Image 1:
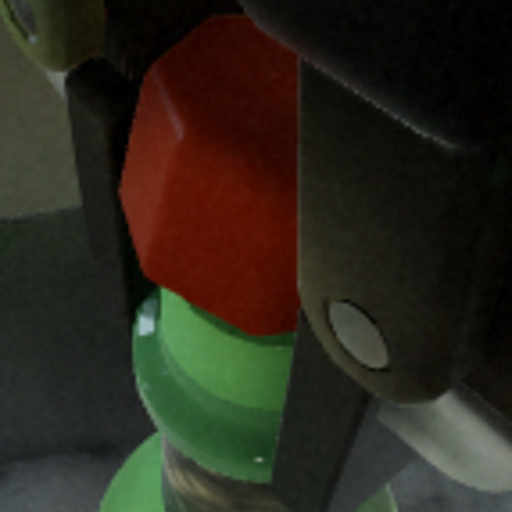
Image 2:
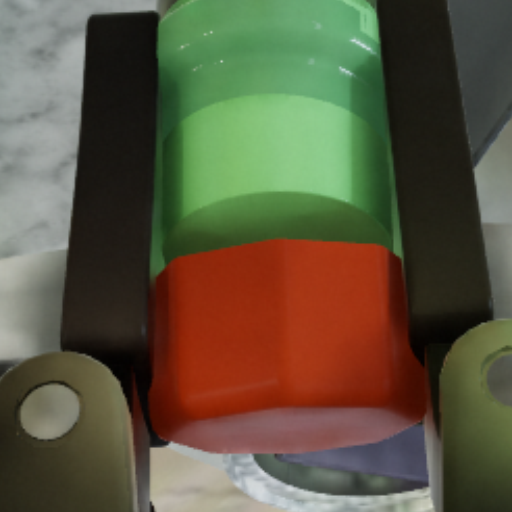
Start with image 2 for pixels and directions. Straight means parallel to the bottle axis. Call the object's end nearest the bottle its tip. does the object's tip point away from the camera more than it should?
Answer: no
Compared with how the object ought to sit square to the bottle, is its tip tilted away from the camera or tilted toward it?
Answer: Toward it
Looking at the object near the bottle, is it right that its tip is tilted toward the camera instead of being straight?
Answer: Yes
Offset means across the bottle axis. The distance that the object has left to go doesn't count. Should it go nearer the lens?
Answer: No
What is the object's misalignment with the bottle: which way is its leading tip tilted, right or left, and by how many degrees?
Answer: Left, 2 degrees
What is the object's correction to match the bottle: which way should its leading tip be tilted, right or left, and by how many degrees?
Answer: Right, 2 degrees
